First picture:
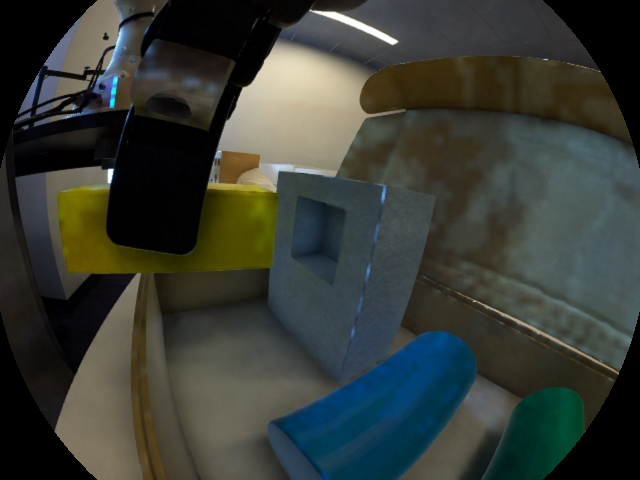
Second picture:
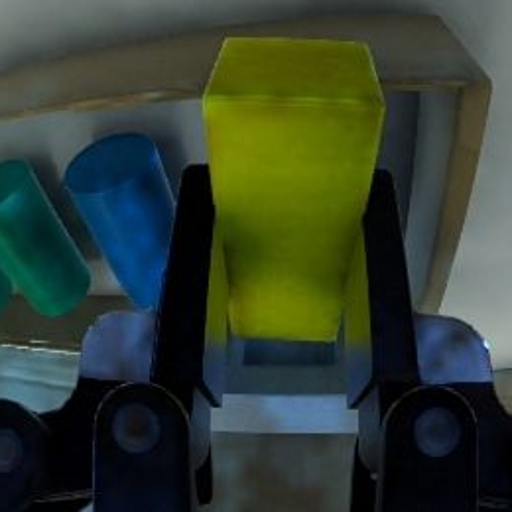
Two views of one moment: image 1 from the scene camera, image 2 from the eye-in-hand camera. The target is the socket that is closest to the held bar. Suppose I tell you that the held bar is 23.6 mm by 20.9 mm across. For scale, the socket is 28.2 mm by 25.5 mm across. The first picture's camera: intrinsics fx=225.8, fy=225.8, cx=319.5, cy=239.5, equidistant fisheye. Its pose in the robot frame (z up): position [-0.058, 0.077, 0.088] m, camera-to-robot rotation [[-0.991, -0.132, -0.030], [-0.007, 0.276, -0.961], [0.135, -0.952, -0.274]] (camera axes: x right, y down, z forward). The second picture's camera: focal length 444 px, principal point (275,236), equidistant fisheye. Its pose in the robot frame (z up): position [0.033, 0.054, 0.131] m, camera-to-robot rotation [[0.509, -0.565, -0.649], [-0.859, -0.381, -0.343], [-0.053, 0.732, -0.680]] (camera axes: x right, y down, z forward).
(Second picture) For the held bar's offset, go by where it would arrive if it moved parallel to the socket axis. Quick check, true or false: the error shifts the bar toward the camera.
True
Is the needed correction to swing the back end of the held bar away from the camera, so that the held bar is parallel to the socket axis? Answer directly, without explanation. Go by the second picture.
yes
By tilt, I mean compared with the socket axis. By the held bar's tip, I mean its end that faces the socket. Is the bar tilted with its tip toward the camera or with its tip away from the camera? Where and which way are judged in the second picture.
It's tilted 2° with its tip away from the camera.
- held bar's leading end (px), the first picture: (264,222)
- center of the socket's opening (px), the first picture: (313,236)
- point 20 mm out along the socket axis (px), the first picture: (260,240)
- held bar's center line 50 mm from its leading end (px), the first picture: (104,222)
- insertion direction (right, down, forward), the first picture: [0.80, -0.06, 0.60]
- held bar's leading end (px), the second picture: (285,303)
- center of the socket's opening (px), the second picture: (285,324)
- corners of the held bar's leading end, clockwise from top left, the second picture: (240,266), (333,270), (335,343), (230,338)
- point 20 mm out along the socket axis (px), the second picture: (278,281)
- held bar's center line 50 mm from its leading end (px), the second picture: (293,122)
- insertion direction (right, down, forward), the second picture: [0.10, 0.68, 0.73]
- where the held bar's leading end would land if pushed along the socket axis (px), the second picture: (290,340)
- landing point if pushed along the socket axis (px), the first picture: (312,221)
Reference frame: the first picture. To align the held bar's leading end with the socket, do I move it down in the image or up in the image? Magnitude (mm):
down, 5 mm
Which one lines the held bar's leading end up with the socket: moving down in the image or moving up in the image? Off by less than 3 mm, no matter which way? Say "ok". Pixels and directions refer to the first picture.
down
